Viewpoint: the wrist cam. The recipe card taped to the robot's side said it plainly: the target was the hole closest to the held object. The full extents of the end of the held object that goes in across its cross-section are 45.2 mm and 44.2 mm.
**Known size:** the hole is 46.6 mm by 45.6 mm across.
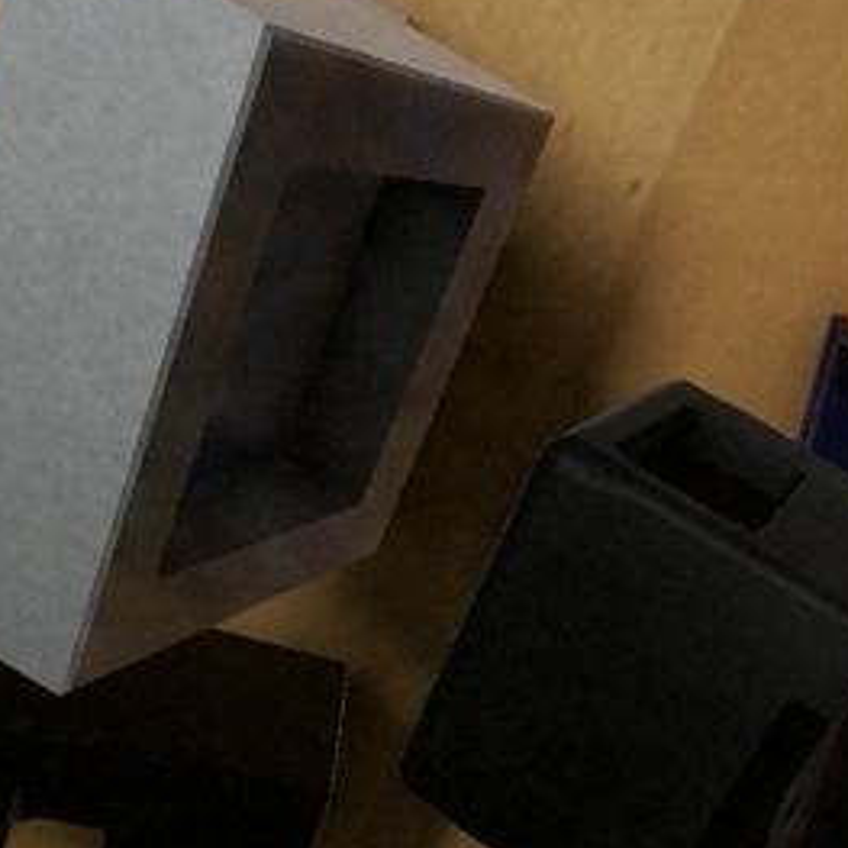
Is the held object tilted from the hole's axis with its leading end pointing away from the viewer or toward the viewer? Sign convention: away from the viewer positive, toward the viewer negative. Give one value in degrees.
-1
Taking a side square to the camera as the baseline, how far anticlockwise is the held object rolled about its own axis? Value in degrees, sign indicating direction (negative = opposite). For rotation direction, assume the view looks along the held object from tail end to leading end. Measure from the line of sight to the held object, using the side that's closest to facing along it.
25
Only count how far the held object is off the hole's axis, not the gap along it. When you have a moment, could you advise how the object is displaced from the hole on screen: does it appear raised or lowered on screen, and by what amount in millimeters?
Lowered, 7.2 mm
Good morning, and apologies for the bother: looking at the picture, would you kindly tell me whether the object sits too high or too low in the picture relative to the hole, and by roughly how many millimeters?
Too low, by 7.2 mm
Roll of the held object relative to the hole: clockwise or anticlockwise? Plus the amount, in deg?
2° anticlockwise
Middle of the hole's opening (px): [333, 369]
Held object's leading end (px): [535, 562]
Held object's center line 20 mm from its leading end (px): [682, 651]
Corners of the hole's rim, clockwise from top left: [291, 162], [486, 188], [360, 504], [153, 582]
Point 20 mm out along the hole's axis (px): [479, 457]
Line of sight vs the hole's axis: 67°
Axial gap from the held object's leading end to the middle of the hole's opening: 32.0 mm
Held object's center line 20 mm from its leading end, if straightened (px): [682, 650]
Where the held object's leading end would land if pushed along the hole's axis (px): [300, 421]
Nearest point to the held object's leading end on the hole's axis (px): [568, 510]
